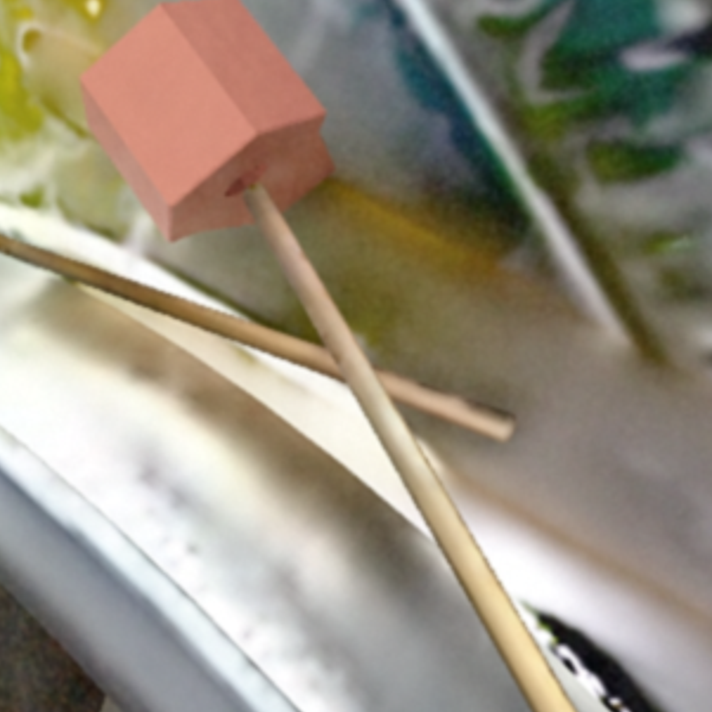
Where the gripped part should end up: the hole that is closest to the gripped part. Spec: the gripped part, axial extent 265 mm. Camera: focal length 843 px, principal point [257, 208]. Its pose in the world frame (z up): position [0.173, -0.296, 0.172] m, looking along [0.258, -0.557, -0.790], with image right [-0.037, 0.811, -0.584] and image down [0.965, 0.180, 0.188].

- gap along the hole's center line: 1.7 mm

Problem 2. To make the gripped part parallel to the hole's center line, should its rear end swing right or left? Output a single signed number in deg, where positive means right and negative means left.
5.6

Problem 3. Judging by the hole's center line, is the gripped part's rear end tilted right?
no
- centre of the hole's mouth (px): [246, 180]
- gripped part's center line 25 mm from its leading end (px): [315, 299]
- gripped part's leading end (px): [251, 188]

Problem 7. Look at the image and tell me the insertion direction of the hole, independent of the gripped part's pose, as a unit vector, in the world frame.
[-0.67, -0.74, 0.00]

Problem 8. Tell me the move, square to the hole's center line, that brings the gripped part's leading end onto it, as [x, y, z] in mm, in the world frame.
[-0.2, 0.2, 0.2]
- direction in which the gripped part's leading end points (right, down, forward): [-0.45, -0.79, 0.41]

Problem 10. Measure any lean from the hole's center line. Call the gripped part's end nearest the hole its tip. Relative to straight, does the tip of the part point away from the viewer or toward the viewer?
away

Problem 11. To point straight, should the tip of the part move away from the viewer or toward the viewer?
toward

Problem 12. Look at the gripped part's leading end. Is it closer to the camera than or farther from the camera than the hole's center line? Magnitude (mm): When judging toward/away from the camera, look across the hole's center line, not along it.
0.3 mm farther

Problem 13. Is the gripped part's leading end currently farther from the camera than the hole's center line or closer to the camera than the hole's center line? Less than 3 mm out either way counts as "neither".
neither
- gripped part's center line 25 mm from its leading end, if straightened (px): [330, 296]
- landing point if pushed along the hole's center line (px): [246, 181]

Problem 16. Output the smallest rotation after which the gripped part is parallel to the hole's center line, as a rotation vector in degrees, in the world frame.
[-9, 8, -2]
